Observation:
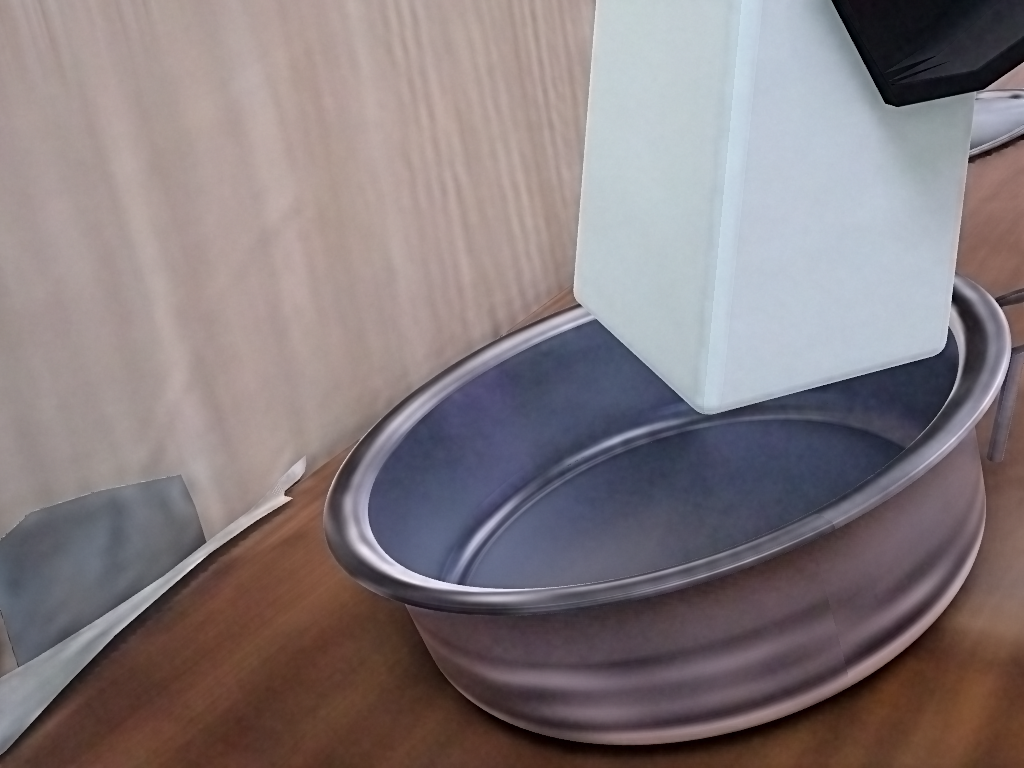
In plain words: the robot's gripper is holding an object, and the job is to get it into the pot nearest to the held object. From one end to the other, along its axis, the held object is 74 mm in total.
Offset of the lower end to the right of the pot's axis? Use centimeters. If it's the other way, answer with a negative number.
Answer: 1.7
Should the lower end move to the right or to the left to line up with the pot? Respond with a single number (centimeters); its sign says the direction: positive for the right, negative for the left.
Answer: -1.7
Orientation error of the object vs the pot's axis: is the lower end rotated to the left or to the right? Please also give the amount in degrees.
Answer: left, 17.8°
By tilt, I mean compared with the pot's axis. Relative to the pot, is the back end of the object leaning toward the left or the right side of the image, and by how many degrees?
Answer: Toward the right side, 17.8 degrees
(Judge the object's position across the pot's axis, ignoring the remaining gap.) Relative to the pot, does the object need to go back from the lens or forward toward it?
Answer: Back from the lens, 17 mm.
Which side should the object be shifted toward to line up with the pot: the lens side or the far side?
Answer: the far side
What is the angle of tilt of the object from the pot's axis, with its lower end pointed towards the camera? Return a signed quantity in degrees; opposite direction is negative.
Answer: -8.0
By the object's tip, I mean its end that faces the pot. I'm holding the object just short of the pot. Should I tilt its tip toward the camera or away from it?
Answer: Toward the camera.
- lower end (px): x=746, y=327
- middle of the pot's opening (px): x=635, y=388
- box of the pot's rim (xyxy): [346, 259, 977, 588]
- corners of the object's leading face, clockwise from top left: x=568, y=301, x=779, y=256, x=951, y=358, x=700, y=425
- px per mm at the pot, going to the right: 6.7
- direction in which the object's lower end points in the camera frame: [0.04, 0.86, 0.51]
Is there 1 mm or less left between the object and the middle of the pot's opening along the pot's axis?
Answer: no
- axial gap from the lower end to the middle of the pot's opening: 1.1 cm
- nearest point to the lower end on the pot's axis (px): x=612, y=322
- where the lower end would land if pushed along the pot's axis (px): x=767, y=404
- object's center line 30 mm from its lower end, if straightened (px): x=680, y=95
